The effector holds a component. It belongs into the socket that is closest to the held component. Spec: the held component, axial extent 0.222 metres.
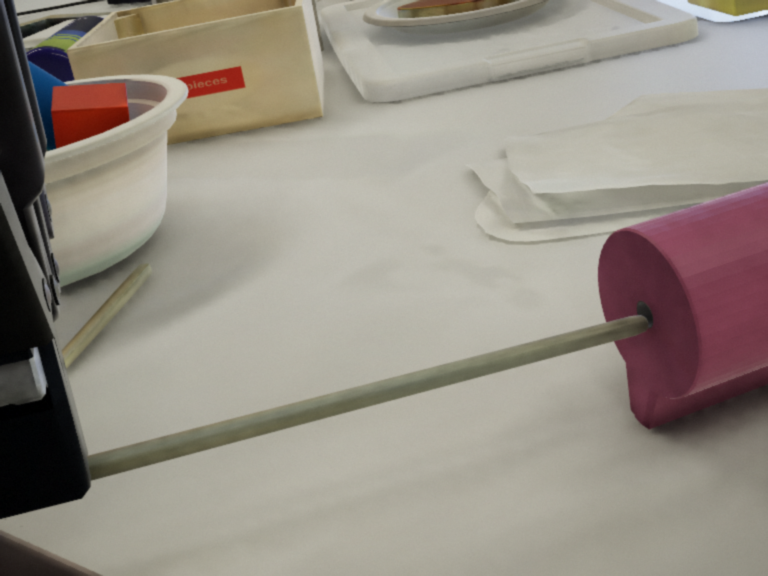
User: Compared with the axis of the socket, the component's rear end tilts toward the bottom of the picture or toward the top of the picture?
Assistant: up
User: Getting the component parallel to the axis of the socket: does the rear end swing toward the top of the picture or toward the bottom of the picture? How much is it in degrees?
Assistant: down, 4°
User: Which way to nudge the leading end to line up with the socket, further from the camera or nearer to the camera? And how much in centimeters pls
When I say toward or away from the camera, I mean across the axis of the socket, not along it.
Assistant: further, 0.05 cm
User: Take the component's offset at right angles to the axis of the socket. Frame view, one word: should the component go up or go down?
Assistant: up
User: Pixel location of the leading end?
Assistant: [645, 322]
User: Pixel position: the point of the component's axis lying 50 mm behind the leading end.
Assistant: [439, 376]
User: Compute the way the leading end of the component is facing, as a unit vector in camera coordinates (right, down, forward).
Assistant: [0.95, -0.23, 0.20]
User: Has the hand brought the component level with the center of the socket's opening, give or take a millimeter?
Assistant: yes
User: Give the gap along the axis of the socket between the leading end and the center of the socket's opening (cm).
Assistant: 0.08 cm
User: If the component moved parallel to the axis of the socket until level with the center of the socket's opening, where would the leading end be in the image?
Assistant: [648, 321]
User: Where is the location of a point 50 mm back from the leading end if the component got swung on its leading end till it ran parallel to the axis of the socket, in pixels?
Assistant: [448, 391]
